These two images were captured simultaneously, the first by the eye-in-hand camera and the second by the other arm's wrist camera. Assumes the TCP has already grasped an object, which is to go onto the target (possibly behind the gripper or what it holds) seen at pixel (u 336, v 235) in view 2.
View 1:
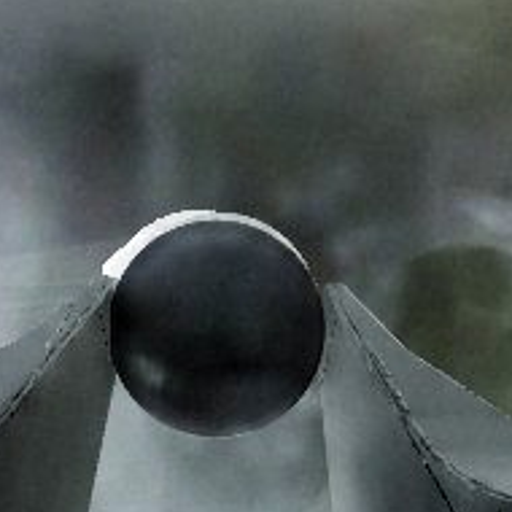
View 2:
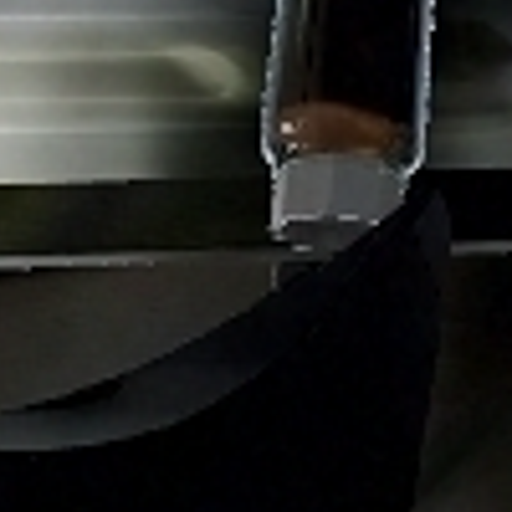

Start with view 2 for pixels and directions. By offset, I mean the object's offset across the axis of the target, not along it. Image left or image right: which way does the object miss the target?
Image right
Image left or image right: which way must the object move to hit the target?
Image left
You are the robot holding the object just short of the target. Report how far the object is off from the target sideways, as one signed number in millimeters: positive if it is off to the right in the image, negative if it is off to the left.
+4.1 mm
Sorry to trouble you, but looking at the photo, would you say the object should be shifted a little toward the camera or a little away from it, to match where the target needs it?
toward
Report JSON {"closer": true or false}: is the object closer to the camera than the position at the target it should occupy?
{"closer": false}
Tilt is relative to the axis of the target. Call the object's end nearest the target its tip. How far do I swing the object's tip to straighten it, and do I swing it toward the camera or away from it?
11°, away from the camera
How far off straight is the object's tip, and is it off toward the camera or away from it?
11°, toward the camera
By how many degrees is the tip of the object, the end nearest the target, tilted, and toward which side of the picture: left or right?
3° to the right
